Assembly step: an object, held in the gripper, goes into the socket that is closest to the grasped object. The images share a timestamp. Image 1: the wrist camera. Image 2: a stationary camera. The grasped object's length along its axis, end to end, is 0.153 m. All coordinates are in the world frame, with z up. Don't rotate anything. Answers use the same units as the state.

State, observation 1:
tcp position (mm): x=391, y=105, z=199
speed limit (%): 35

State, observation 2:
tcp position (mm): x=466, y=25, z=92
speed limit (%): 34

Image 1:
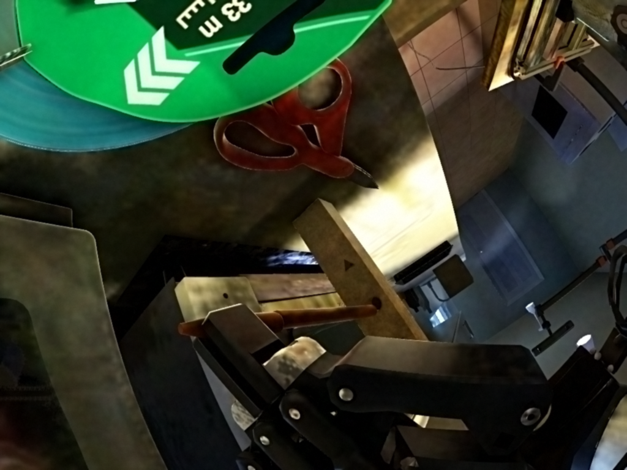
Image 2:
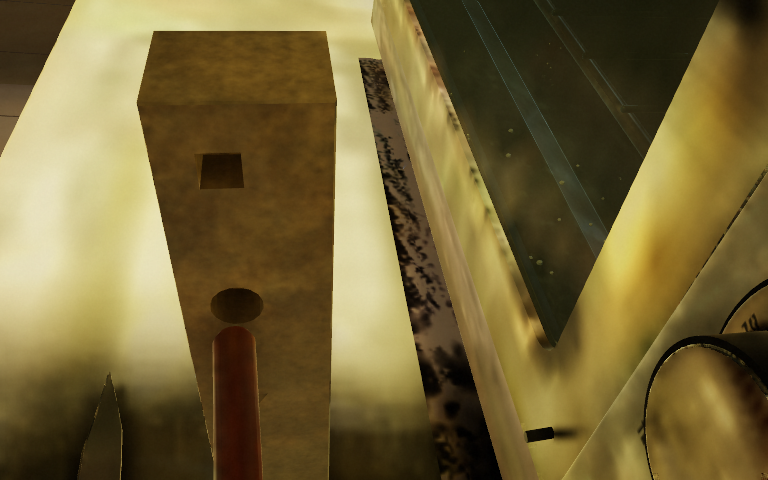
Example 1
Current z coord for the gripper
92 mm

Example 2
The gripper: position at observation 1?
x=391, y=105, z=199

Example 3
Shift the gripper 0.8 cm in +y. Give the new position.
x=466, y=33, z=92
